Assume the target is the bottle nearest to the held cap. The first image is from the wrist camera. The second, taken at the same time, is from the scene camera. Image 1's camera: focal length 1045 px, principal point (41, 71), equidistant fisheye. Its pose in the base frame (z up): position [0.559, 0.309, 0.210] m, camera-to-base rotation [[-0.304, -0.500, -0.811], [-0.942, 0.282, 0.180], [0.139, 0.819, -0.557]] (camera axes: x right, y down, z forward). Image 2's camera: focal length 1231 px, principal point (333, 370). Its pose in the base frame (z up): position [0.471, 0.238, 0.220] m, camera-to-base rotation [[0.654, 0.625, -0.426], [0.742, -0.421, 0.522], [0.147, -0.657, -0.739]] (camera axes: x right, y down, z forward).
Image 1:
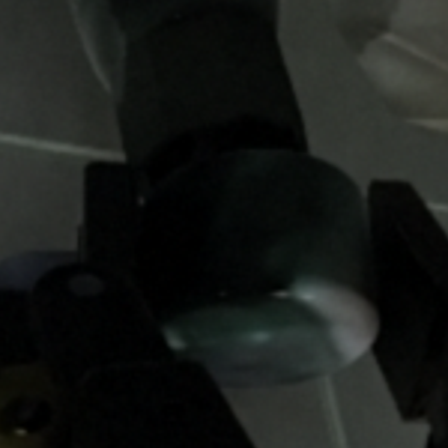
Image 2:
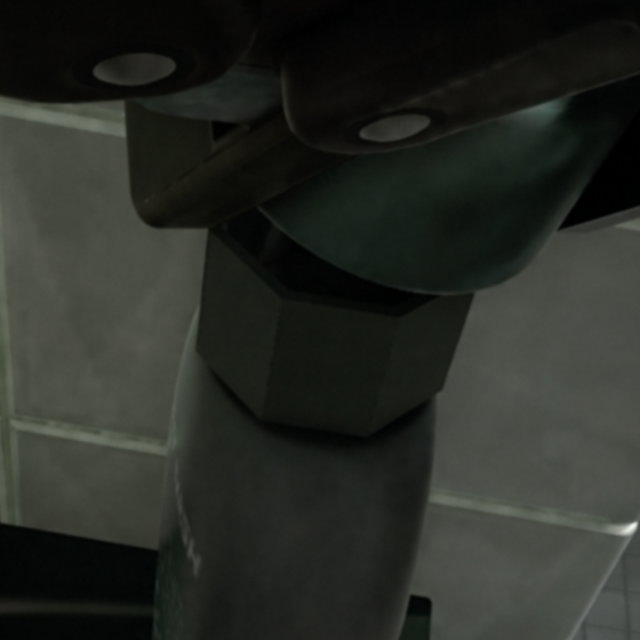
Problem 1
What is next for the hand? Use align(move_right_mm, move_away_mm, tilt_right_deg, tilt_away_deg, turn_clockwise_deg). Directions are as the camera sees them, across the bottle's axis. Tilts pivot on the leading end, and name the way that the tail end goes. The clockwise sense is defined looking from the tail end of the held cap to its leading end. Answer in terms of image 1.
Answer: align(-2.6, 5.1, 9, 7, 0)
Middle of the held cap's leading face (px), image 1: (251, 209)
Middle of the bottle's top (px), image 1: (223, 165)
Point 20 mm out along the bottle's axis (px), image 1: (251, 276)
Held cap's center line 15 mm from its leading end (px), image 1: (256, 296)
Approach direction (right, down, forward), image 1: [-0.14, -0.82, 0.56]
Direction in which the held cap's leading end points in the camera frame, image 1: [0.05, -0.78, 0.62]
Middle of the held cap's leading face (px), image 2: (378, 166)
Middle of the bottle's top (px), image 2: (348, 213)
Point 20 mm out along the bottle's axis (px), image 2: (380, 57)
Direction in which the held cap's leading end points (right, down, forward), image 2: [-0.35, 0.63, 0.70]
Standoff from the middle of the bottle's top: 11.2 mm
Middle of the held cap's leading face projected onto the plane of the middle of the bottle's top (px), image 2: (359, 249)
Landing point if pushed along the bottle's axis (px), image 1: (235, 148)
